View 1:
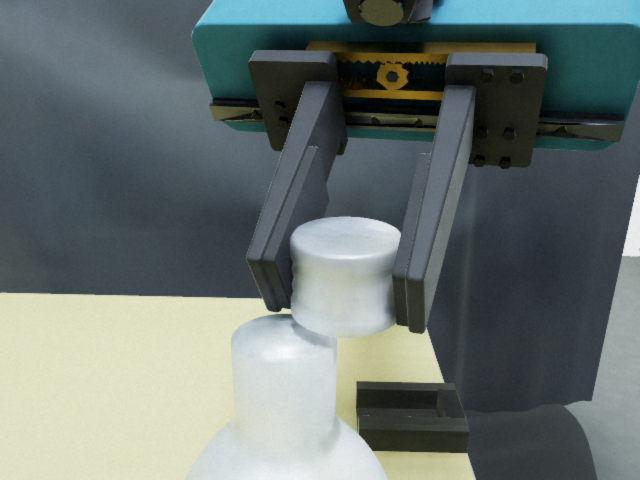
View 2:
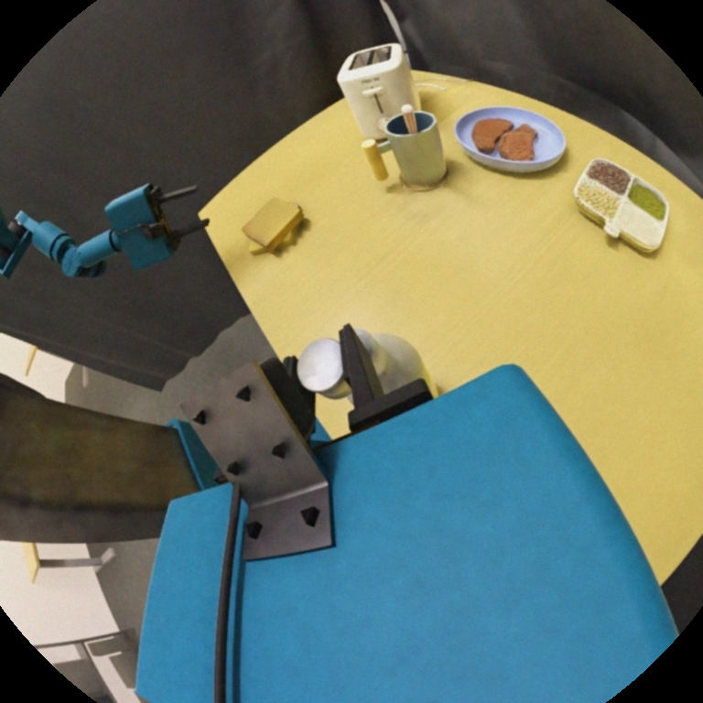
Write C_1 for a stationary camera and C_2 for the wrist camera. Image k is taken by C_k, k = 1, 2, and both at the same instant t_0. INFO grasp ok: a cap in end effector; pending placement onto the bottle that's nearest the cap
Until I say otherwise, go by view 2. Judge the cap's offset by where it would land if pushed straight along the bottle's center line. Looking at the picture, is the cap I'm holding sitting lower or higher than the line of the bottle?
lower
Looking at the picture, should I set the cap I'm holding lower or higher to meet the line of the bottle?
higher
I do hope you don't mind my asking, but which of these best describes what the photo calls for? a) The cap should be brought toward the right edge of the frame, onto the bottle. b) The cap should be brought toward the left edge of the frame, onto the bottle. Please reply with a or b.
a
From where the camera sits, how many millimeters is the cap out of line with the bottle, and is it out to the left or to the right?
8.1 mm, to the left
